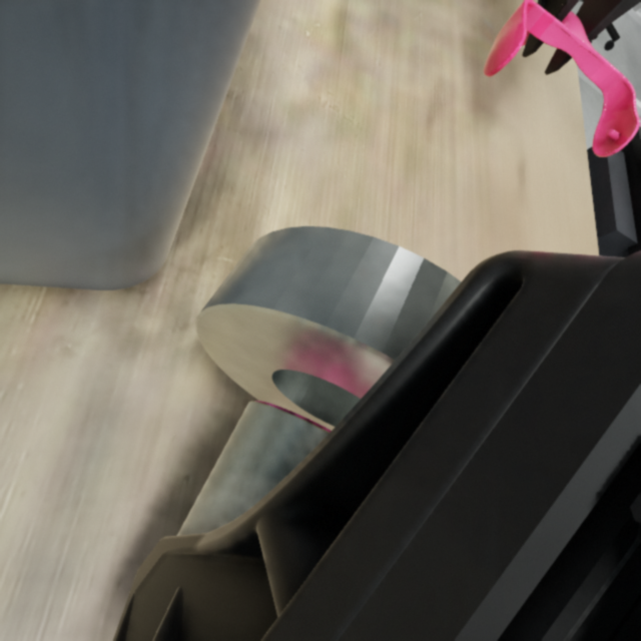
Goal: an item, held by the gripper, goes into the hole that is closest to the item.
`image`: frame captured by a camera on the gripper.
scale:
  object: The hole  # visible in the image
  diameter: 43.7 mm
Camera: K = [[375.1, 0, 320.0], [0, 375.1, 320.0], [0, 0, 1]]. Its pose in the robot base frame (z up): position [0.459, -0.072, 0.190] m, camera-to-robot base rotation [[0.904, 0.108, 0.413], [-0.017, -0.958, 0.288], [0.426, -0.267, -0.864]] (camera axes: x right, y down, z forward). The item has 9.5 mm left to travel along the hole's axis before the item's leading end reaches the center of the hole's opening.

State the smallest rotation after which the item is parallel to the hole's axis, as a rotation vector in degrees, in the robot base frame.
[-3, 2, -3]
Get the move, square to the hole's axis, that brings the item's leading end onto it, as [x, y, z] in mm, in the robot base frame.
[1.6, -0.9, 2.7]
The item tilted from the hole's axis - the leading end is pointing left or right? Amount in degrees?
1.6° left
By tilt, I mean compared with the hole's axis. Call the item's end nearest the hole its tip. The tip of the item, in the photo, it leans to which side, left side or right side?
left
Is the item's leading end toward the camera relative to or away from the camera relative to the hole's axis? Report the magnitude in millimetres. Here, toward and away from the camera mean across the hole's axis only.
1.9 mm away
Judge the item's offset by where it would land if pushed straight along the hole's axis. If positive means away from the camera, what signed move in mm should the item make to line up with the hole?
-1.9 mm
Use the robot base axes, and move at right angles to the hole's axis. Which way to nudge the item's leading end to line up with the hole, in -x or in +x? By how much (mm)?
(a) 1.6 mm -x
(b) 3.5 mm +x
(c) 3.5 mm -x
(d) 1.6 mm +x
d
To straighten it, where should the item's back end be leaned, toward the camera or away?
It should be leaned toward the camera.
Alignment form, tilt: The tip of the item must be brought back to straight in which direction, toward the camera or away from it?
The tip must be brought back 4.7° away from the camera.
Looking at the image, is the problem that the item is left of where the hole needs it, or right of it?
It's left of it.
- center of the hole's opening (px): (329, 406)
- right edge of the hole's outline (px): (388, 436)
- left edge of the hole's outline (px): (271, 376)
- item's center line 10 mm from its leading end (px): (295, 458)
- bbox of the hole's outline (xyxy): [272, 369, 391, 438]
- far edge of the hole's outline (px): (321, 420)
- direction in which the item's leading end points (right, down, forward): [0.42, -0.82, 0.38]
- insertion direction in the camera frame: [0.43, -0.78, 0.45]
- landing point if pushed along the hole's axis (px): (321, 403)
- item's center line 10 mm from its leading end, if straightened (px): (294, 457)
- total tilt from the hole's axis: 5.0°
